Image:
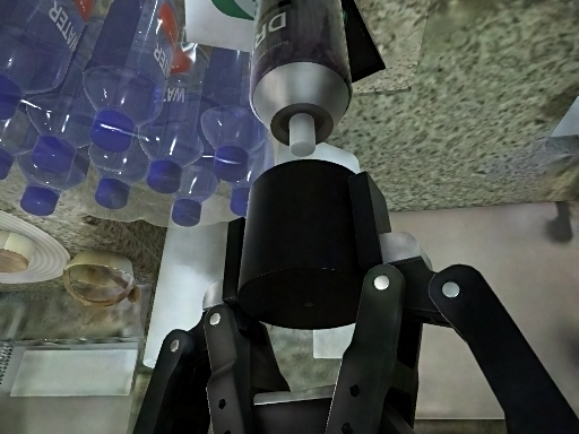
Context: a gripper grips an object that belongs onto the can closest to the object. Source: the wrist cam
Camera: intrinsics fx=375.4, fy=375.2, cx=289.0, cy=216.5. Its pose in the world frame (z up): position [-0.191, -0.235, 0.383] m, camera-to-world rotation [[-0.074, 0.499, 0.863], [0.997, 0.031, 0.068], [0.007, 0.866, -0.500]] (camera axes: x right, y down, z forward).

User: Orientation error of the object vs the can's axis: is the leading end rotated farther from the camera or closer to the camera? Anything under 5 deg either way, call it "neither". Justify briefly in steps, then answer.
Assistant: If it were straight, the object would be seen about 58° from end-on
It's seen about 50° from end-on
Its rear end leans 58 - 50 = 8° closer to the camera, so its leading end points farther from the camera
Answer: farther
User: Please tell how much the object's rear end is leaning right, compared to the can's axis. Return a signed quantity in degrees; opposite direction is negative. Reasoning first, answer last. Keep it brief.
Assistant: Leading end at [308, 202]
30 mm back along its center line: [308, 262]
If it were straight, that would be at [310, 266]
The difference has a component of 1.9 px left
At about 2.57 px/mm, that's 1.9 / 2.57 = 0.7 mm
Its rear end leans asin(0.7 / 30) = 1° that way, so its leading end points right
Answer: -1
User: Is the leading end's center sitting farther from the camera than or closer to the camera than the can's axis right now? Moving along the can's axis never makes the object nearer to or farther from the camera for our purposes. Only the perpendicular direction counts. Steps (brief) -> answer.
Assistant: Leading end at [308, 202], can at [302, 149]
Gap along the axis ≈ 25.3 mm
Pushed straight on, it lands at [306, 156]
Its miss has a component of 6.6 px farther from the camera
Scale that way ≈ 1.4 px/mm
Offset = 6.6 / 1.4 = 4.7 mm
Answer: farther
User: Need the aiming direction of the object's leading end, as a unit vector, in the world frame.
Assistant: [0.12, 0.04, -0.99]
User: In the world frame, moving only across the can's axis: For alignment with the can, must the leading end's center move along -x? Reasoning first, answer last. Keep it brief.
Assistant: Move right ≈ -1.7 mm, along [-0.13, 0.99, 0.00]
Move farther from the camera ≈ -4.7 mm, along [0.99, 0.13, 0.00]
x: -1.7 × -0.13 + -4.7 × 0.99 = -4.4 mm
Answer: yes
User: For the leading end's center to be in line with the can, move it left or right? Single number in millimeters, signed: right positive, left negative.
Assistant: -1.7
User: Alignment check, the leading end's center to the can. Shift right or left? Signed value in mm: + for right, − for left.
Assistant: -1.7
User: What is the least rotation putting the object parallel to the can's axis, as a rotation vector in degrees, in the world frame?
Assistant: [-2, 7, 0]
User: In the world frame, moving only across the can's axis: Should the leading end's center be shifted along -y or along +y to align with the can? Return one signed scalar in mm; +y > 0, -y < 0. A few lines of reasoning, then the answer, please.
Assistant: Move right ≈ -1.7 mm, along [-0.13, 0.99, 0.00]
Move farther from the camera ≈ -4.7 mm, along [0.99, 0.13, 0.00]
y: -1.7 × 0.99 + -4.7 × 0.13 = -2.3 mm
Answer: -2.3
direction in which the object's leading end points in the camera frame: [0.02, -0.80, 0.60]
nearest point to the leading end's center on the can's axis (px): [304, 196]
